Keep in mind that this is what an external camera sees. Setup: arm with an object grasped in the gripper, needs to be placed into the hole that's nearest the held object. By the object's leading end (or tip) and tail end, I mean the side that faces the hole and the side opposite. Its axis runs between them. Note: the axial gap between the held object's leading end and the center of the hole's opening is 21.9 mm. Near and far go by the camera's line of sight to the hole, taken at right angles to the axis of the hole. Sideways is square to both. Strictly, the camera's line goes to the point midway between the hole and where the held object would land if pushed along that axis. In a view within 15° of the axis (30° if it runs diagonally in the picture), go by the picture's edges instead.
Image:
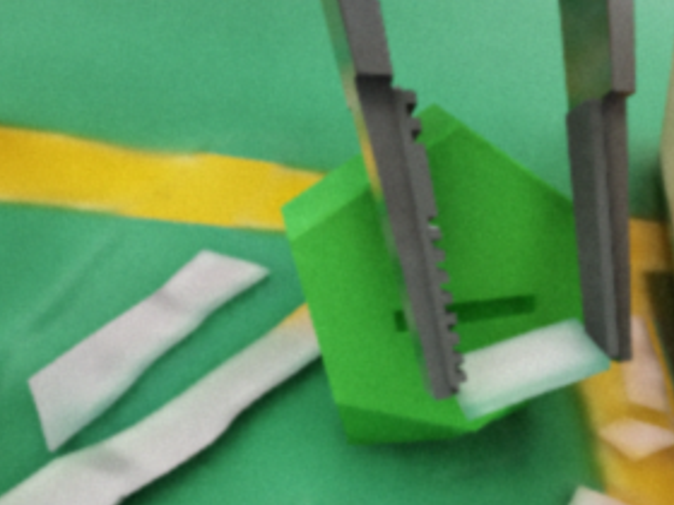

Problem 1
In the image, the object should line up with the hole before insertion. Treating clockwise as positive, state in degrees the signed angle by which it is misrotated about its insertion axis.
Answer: -9.4°
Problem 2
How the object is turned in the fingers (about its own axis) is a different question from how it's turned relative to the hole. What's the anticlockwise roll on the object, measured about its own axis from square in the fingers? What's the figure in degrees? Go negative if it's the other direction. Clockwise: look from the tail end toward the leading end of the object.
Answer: 9.0
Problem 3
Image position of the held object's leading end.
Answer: (510, 342)
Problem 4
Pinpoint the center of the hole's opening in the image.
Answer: (469, 311)
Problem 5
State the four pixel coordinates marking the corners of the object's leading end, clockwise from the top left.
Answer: (438, 359), (575, 316), (575, 326), (441, 369)
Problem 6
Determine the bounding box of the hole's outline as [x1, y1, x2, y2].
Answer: [393, 293, 536, 332]
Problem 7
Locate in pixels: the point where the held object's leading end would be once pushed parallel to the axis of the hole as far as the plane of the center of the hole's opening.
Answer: (482, 303)
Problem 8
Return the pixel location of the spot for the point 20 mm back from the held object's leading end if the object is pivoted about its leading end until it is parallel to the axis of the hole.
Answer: (543, 385)
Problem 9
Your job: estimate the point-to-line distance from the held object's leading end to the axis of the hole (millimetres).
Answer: 4.2 mm
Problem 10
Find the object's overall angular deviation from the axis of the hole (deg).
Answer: 1.5°
